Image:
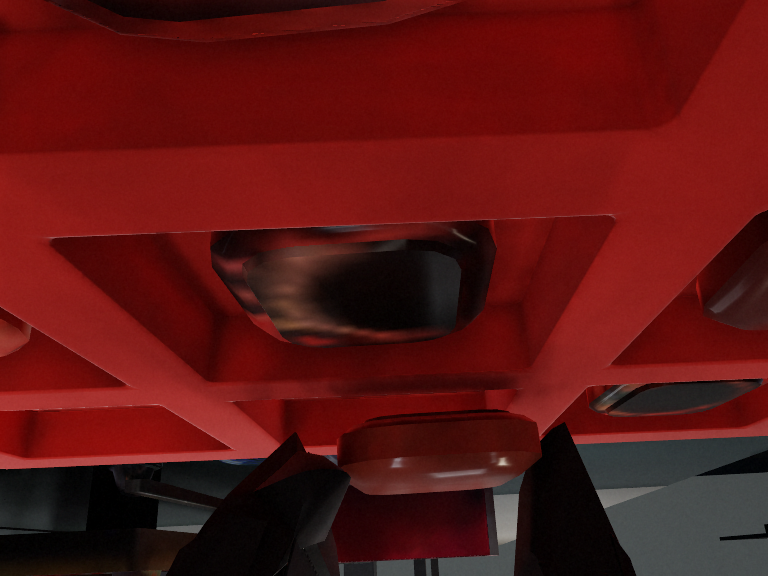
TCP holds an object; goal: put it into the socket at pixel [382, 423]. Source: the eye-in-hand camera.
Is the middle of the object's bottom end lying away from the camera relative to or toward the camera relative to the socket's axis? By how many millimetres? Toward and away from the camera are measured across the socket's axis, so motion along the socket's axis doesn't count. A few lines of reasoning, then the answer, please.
Leading end at [432, 428], socket at [382, 423]
Gap along the axis ≈ 6.1 mm
Pushed straight in, it lands at [429, 395]
Its miss has a component of 26.1 px toward the camera
Scale that way ≈ 1.07 px/mm
Offset = 26.1 / 1.07 = 24.4 mm
So: 24.4 mm toward
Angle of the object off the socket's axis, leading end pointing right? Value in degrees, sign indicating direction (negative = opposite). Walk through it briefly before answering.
Leading end at [432, 428]
10 mm back along its center line: [437, 487]
If it were straight, that would be at [436, 487]
The difference has a component of 1.0 px right
At about 5.85 px/mm, that's 1.0 / 5.85 = 0.2 mm
Its back end leans asin(0.2 / 10) = 1° that way, so its leading end points left
So: -1
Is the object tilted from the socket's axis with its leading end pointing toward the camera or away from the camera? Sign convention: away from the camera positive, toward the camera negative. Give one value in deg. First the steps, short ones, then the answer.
If it were straight, the object would be seen about 80° from end-on
It's seen about 81° from end-on
Its back end leans 81 - 80 = 1° away from the camera, so its leading end points toward the camera
So: -1
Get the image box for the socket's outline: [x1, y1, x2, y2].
[231, 388, 527, 448]
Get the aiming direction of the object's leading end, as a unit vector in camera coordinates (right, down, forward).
[-0.06, -0.93, 0.36]
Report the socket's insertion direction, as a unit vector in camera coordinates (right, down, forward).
[-0.04, -0.92, 0.38]
